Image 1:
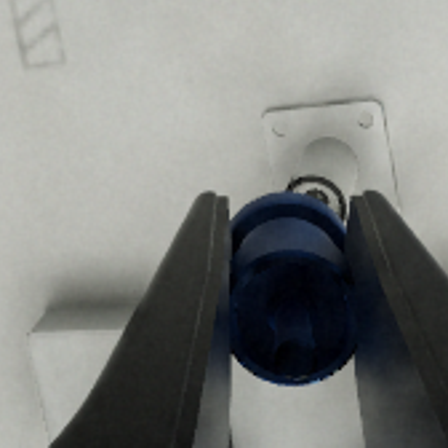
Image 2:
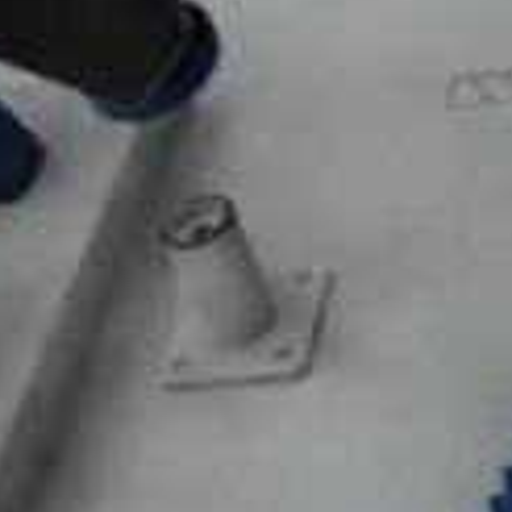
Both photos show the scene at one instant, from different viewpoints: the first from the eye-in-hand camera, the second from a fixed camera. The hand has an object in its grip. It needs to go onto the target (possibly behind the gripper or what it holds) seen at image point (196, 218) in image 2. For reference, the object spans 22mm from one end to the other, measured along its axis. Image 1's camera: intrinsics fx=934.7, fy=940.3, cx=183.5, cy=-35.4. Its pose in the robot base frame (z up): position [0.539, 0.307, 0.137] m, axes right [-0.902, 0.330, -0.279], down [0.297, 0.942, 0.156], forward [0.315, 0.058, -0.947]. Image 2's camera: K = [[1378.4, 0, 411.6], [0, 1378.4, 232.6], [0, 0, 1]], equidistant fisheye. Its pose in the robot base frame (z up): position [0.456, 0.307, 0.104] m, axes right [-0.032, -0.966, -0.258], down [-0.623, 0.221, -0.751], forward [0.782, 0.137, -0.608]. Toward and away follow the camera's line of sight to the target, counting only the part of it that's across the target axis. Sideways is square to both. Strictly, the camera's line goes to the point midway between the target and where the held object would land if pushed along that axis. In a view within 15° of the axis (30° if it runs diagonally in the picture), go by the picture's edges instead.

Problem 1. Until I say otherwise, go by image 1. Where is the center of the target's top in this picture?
(313, 208)
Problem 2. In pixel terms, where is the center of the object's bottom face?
(286, 254)
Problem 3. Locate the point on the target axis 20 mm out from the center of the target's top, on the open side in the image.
(286, 283)
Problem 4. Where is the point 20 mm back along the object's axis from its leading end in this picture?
(295, 349)
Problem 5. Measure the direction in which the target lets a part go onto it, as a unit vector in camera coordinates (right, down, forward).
[0.28, -0.16, 0.95]
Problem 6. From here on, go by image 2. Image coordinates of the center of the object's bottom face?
(154, 70)
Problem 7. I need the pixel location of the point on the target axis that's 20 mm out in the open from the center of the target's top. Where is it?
(126, 64)
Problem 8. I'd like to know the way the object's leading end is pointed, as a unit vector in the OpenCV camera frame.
[0.27, 0.59, 0.76]
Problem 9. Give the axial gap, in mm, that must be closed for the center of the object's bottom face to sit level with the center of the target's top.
19.0 mm
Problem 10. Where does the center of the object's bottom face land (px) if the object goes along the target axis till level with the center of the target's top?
(219, 217)
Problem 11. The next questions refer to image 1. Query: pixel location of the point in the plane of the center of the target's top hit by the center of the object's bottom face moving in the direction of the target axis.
(312, 187)
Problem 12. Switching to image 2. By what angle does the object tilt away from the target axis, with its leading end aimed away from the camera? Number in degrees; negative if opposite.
11
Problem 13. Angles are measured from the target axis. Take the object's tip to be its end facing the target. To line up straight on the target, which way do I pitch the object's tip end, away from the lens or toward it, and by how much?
Toward the lens, 11°
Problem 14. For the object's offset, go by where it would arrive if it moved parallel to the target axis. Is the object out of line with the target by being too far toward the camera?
Yes
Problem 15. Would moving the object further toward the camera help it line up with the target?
No
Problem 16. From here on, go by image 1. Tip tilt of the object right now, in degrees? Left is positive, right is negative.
+11°
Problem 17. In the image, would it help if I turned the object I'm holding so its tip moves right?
Yes
